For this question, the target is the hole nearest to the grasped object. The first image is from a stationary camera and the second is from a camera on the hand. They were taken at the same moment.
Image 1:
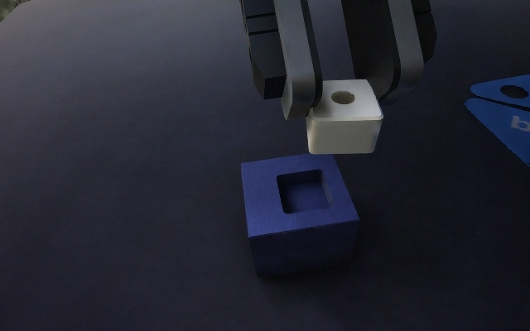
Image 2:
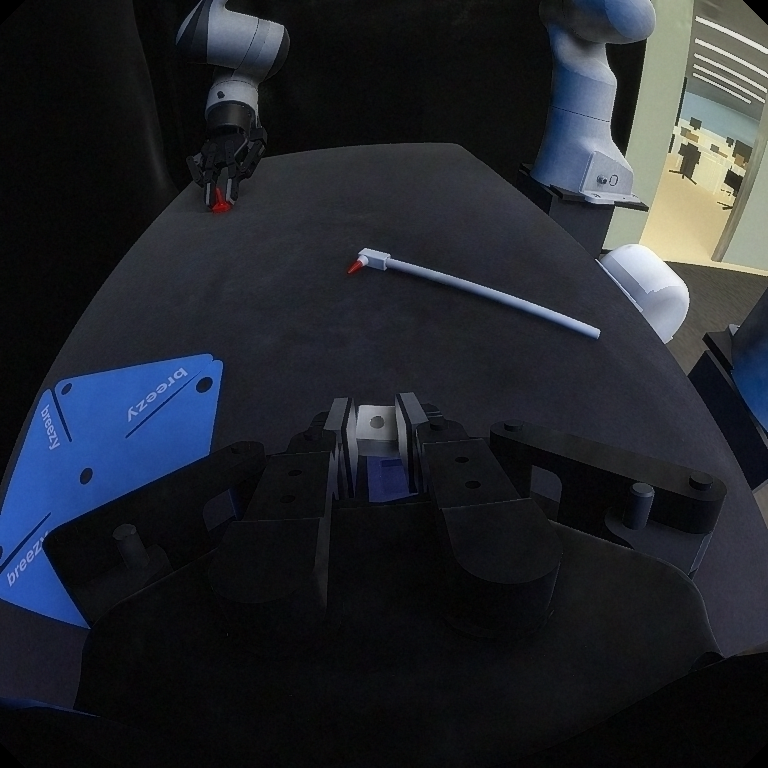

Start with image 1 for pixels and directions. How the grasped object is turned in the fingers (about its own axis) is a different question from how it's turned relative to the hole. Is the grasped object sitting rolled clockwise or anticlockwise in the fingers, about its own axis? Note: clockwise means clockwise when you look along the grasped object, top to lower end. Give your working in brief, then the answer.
Across its lower end, its midline runs from [307, 134] to [368, 133]
Square in the fingers, that would run from [307, 137] to [366, 129]
So it's rolled about 9° clockwise
Final answer: Clockwise

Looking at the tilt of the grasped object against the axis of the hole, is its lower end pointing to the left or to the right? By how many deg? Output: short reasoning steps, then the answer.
Lower end at [337, 133]
10 mm back along its center line: [342, 104]
If it were straight, that would be at [341, 103]
The difference has a component of 0.8 px to the right
At about 4.08 px/mm, that's 0.8 / 4.08 = 0.2 mm
Its top leans asin(0.2 / 10) = 1° that way, so its lower end points to the left
Final answer: Left, 1°

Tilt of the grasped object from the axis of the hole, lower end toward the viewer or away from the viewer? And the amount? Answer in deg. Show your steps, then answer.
If it were straight, the grasped object would be seen about 50° from end-on
It's seen about 49° from end-on
Its top leans 50 - 49 = 1° toward the viewer, so its lower end points away from the viewer
Final answer: Away, 1°

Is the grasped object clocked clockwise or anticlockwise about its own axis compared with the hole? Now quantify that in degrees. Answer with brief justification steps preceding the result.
Across its lower end, its midline runs from [307, 134] to [368, 133]
Matched to the hole, that would run from [307, 137] to [366, 129]
So it's rolled about 9° clockwise
Final answer: Clockwise, 9°

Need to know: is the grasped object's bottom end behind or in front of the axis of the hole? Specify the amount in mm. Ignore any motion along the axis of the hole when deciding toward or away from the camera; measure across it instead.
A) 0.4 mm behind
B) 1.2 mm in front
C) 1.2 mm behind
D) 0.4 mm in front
B

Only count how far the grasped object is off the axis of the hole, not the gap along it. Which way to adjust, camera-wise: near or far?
Far.
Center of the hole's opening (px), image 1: [304, 190]
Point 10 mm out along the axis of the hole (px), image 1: [304, 170]
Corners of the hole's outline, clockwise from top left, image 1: [275, 175], [322, 168], [335, 206], [283, 214]
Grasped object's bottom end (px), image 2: [379, 439]
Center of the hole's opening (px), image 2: [399, 475]
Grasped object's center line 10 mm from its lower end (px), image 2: [377, 425]
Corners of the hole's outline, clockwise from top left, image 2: [379, 460], [415, 457], [420, 490], [381, 494]
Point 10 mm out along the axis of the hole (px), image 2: [399, 465]
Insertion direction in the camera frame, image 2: [0.03, 0.64, 0.76]
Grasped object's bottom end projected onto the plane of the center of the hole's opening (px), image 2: [381, 469]
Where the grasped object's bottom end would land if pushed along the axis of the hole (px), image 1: [329, 195]

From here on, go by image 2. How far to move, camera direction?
3.3 mm toward the camera.
